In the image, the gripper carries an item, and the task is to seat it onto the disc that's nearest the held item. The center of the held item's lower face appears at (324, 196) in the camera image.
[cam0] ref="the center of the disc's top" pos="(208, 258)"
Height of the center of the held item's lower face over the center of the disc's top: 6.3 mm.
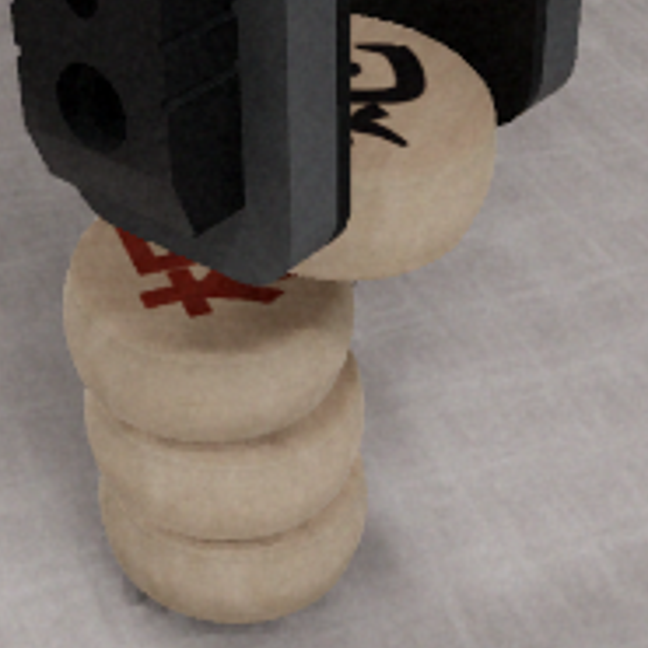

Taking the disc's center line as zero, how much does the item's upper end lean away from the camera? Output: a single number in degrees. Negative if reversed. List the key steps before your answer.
If it were straight, the item would be seen about 53° from end-on
It's seen about 54° from end-on
Its upper end leans 54 - 53 = 1° further from the camera, so its lower end points nearer to the camera
Answer: 1
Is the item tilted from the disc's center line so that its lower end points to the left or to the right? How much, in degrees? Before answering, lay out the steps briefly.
Lower end at (324, 196)
10 mm back along its center line: (342, 92)
If it were straight, that would be at (332, 92)
The difference has a component of 9.8 px to the right
At about 13.2 px/mm, that's 9.8 / 13.2 = 0.7 mm
Its upper end leans asin(0.7 / 10) = 4° that way, so its lower end points to the left
Answer: 4° left
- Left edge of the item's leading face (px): (179, 180)
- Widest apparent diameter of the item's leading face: 295 px
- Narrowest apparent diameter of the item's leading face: 172 px
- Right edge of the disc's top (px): (350, 265)
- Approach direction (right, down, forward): [0.04, 0.78, 0.62]
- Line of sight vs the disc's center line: 51°
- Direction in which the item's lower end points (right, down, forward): [-0.03, 0.78, 0.62]
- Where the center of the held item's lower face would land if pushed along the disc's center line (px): (320, 256)
